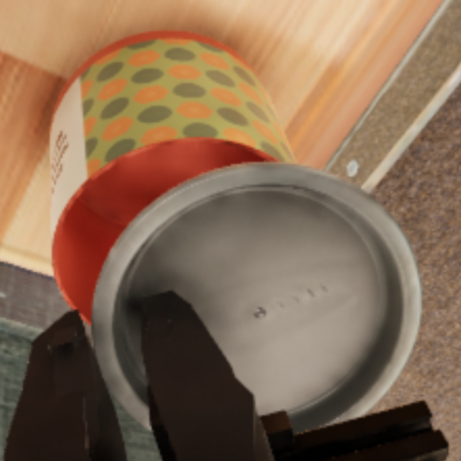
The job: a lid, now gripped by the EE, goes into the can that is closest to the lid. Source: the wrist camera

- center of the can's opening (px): [186, 257]
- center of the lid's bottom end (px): [253, 311]
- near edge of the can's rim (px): [157, 147]
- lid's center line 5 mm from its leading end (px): [257, 323]
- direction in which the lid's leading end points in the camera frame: [-0.07, -0.50, 0.86]
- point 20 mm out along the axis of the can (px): [198, 314]
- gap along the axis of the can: 2.88 cm
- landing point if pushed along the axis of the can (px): [230, 227]
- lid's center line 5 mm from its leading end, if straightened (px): [258, 328]

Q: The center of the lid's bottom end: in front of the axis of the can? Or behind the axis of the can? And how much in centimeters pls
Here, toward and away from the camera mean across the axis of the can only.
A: 0.54 cm in front

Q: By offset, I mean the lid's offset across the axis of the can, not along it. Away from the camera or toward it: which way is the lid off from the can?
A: toward

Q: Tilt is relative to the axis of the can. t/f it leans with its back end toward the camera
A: true

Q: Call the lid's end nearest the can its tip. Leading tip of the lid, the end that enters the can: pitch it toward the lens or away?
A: Toward the lens
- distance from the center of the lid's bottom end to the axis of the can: 1.28 cm
